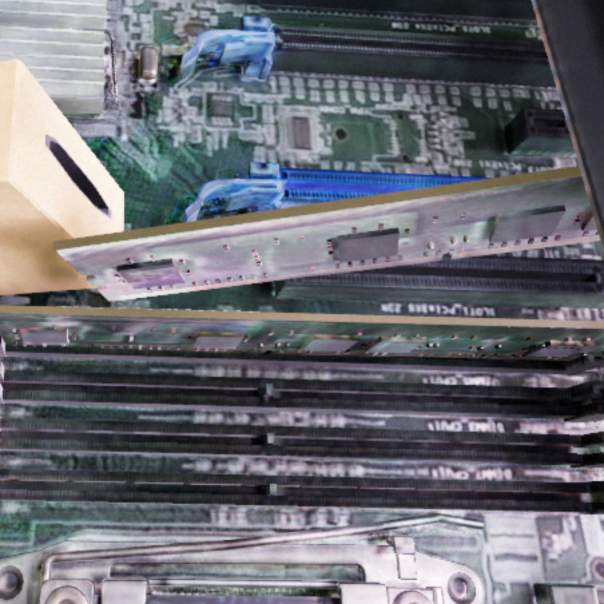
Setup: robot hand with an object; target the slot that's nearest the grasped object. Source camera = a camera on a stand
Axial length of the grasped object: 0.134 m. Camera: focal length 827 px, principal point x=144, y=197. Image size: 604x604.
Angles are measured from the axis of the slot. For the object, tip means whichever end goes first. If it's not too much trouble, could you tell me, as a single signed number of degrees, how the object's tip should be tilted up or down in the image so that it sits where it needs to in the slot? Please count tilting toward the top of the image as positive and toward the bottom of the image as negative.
+3°
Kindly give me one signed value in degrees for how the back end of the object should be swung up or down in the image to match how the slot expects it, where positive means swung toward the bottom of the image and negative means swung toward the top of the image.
+3°
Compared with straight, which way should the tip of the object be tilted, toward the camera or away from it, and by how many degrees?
Away from the camera, 3°
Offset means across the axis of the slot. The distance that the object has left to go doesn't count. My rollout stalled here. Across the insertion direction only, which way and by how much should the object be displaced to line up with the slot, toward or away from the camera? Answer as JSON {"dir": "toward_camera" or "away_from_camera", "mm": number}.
{"dir": "away_from_camera", "mm": 8.9}
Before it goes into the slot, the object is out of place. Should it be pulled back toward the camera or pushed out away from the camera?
Pushed out
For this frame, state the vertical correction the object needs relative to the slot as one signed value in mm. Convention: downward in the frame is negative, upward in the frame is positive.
+16.6 mm
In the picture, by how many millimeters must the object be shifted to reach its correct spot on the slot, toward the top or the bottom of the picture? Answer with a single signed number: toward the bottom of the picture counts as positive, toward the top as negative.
-16.6 mm
